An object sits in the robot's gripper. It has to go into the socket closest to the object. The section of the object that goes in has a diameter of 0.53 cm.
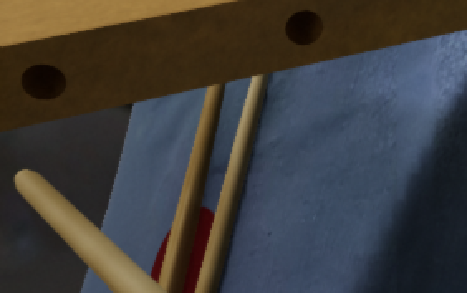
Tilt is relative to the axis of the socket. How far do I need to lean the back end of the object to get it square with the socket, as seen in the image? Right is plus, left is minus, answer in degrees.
-24.4°

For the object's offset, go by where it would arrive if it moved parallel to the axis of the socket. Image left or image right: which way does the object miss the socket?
Image left

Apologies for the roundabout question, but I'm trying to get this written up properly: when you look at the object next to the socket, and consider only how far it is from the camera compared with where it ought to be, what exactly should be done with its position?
Move it farther from the camera

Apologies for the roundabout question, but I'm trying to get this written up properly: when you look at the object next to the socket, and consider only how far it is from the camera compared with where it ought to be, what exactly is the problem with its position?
It's too close to the camera
